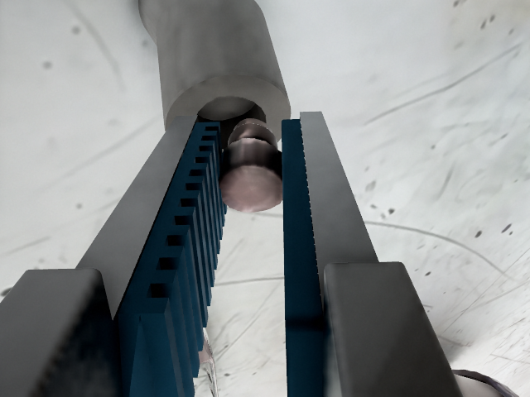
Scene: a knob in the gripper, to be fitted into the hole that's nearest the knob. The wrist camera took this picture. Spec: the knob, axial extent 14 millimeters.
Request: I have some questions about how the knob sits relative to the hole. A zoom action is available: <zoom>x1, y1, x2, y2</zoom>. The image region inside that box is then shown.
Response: <zoom>90, 10, 350, 270</zoom>
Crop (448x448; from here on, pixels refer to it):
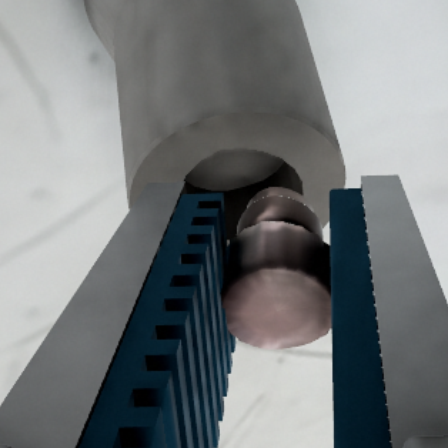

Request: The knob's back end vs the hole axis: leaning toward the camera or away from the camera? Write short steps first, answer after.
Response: If it were straight, the knob would be seen about 48° from end-on
It's seen about 39° from end-on
Its back end leans 48 - 39 = 9° toward the camera, so its leading end points away from the camera
Final answer: toward

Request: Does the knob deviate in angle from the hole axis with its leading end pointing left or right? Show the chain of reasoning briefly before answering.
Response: Leading end at (279, 214)
10 mm back along its center line: (276, 281)
If it were straight, that would be at (296, 289)
The difference has a component of 18.1 px left
At about 10.5 px/mm, that's 18.1 / 10.5 = 1.7 mm
Its back end leans asin(1.7 / 10) = 10° that way, so its leading end points right
Final answer: right

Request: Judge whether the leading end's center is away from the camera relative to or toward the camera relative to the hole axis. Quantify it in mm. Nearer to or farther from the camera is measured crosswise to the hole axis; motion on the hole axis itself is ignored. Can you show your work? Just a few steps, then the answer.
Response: Leading end at (279, 214), hole at (239, 196)
Gap along the axis ≈ 8.2 mm
Pushed straight in, it lands at (267, 158)
Its miss has a component of 31.7 px toward the camera
Scale that way ≈ 6.52 px/mm
Offset = 31.7 / 6.52 = 4.9 mm
Final answer: 4.9 mm toward
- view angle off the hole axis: 46°
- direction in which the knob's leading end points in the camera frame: [0.01, -0.72, 0.69]
